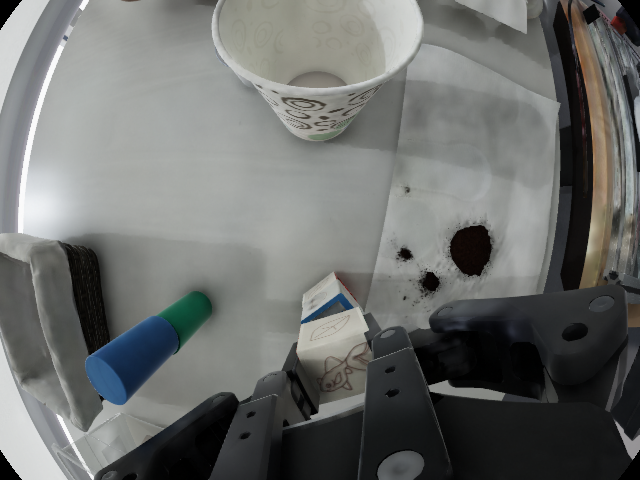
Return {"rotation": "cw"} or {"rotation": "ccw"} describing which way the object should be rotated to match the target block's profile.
{"rotation": "ccw"}

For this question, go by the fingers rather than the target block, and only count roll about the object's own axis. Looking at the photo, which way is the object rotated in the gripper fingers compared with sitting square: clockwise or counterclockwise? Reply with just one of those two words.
clockwise

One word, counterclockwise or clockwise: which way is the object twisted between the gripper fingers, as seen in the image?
clockwise

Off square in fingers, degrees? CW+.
+6°
